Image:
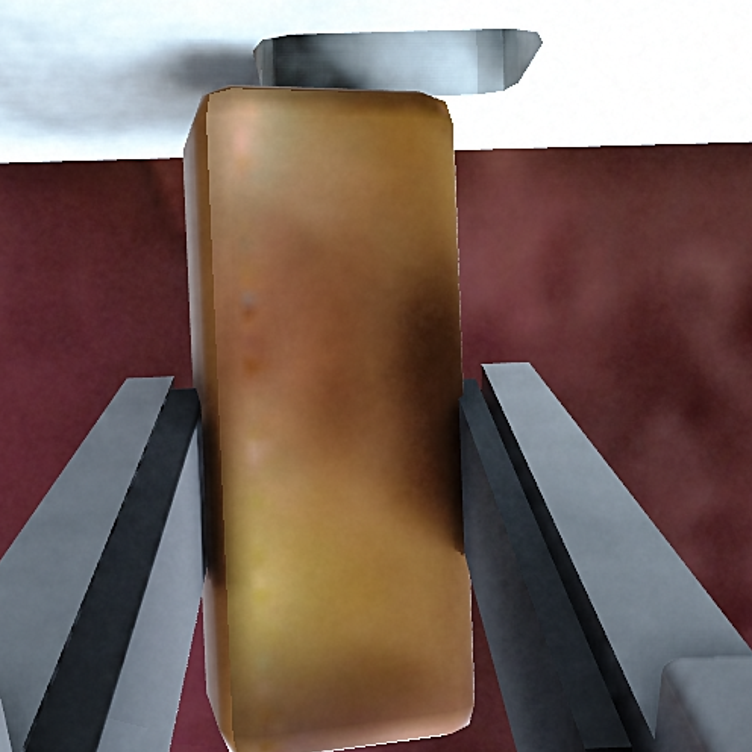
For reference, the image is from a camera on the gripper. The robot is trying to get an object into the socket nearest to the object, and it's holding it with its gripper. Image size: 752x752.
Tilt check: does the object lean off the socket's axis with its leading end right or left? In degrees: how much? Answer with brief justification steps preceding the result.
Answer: Leading end at [313, 104]
50 mm back along its center line: [338, 685]
If it were straight, that would be at [331, 687]
The difference has a component of 7.4 px right
At about 11.58 px/mm, that's 7.4 / 11.58 = 0.6 mm
Its tail end leans asin(0.6 / 50) = 1° that way, so its leading end points left
So: Left, 1°

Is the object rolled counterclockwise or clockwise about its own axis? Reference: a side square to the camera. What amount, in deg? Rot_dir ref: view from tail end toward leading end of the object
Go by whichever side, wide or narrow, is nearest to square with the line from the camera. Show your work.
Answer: Across its leading end, its midline runs from [193, 100] to [427, 107]
Square to the camera, that would run from [193, 108] to [433, 99]
So it's rolled about 13° clockwise
So: Clockwise, 13°

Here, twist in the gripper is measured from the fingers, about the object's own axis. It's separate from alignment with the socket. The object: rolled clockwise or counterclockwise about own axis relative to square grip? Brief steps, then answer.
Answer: Across its leading end, its midline runs from [193, 100] to [427, 107]
Square in the fingers, that would run from [194, 109] to [433, 99]
So it's rolled about 14° clockwise
So: Clockwise

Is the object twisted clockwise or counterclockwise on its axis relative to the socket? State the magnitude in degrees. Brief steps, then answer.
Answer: Across its leading end, its midline runs from [193, 100] to [427, 107]
Matched to the socket, that would run from [193, 109] to [433, 99]
So it's rolled about 14° clockwise
So: Clockwise, 14°

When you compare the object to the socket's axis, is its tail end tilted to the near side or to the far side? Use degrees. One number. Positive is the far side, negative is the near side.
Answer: 1

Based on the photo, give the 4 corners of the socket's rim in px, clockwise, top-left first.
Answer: [249, 35], [552, 27], [512, 93], [264, 100]

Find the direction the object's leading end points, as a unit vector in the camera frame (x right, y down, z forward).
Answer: [-0.04, -1.00, -0.03]

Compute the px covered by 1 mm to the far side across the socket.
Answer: 3.9

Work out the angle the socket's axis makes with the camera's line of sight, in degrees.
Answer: 72°

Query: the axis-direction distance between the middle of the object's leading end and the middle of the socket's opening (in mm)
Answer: 3.0 mm

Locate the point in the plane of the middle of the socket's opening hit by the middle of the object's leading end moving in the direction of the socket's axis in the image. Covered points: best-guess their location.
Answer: [312, 68]
